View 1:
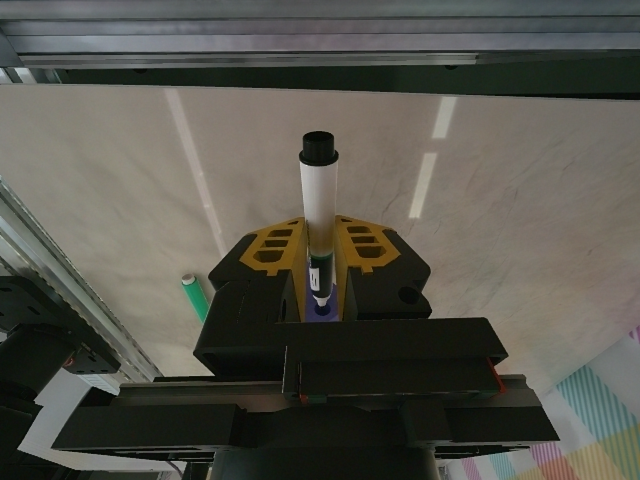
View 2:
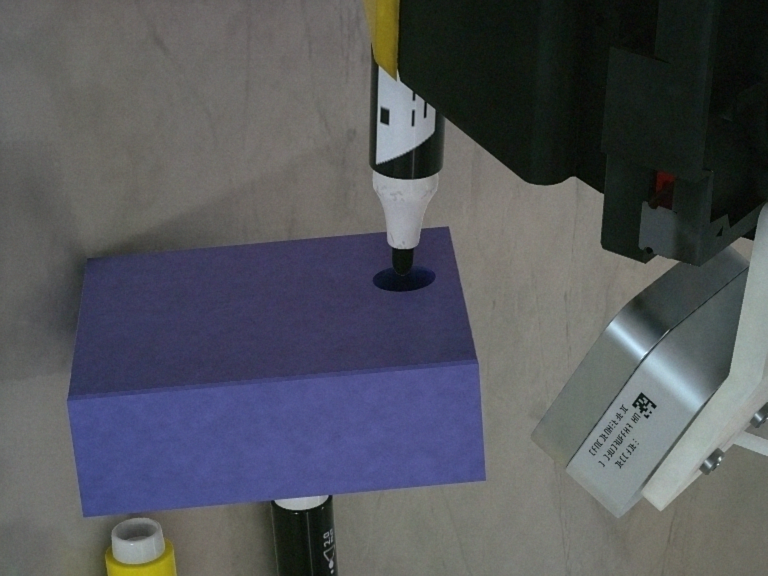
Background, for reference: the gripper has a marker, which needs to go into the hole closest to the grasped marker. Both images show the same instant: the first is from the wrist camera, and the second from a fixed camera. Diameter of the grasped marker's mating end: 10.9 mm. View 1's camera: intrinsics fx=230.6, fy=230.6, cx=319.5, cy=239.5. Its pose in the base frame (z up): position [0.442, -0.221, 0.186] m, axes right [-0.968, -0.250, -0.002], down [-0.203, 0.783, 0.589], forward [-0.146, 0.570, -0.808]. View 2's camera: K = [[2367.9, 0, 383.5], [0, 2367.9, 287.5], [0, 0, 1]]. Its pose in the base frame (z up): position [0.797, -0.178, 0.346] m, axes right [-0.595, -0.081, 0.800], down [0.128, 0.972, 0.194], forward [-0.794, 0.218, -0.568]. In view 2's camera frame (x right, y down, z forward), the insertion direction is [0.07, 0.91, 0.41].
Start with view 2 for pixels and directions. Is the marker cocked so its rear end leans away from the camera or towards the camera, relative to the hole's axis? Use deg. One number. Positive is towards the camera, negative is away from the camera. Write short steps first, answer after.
If it were straight, the marker would be seen about 66° from end-on
It's seen about 61° from end-on
Its rear end leans 66 - 61 = 5° towards the camera, so its leading end points away from the camera
So: 5
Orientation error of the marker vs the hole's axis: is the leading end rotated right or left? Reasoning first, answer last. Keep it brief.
Leading end at (402, 274)
30 mm back along its center line: (406, 145)
If it were straight, that would be at (391, 140)
The difference has a component of 14.4 px right
At about 4.94 px/mm, that's 14.4 / 4.94 = 2.9 mm
Its rear end leans asin(2.9 / 30) = 6° that way, so its leading end points left
So: left
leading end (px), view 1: (322, 307)
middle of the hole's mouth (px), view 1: (322, 308)
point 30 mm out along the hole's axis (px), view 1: (322, 282)
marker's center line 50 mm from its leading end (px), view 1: (321, 268)
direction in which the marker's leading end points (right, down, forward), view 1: [0.02, 0.72, 0.69]
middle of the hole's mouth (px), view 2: (404, 278)
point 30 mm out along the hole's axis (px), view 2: (394, 144)
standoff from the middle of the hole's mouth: 0.9 mm
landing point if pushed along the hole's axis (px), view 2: (402, 278)
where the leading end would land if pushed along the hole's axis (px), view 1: (322, 308)
